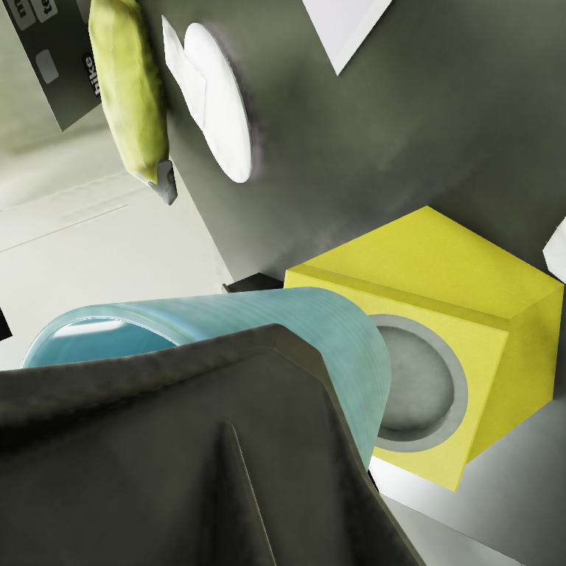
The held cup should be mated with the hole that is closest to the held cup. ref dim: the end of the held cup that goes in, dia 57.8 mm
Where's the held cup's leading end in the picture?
[315, 361]
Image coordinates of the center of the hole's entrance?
[388, 384]
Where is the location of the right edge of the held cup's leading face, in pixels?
[392, 378]
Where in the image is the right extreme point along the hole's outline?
[454, 399]
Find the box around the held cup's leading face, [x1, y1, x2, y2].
[250, 286, 391, 434]
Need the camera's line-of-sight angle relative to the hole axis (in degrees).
29°
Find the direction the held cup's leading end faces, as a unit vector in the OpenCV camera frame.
[0.48, -0.18, 0.86]
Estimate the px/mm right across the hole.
2.1
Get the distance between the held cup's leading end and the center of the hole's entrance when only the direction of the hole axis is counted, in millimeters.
57.6 mm
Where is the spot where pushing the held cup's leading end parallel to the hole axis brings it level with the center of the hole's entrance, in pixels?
[363, 316]
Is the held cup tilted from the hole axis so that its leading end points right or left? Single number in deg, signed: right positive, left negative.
1
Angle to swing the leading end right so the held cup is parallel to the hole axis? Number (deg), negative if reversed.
-1
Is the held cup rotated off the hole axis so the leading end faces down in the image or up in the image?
Down
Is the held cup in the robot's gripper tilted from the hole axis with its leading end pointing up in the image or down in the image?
Down
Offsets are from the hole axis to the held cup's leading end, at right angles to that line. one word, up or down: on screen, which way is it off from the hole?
up
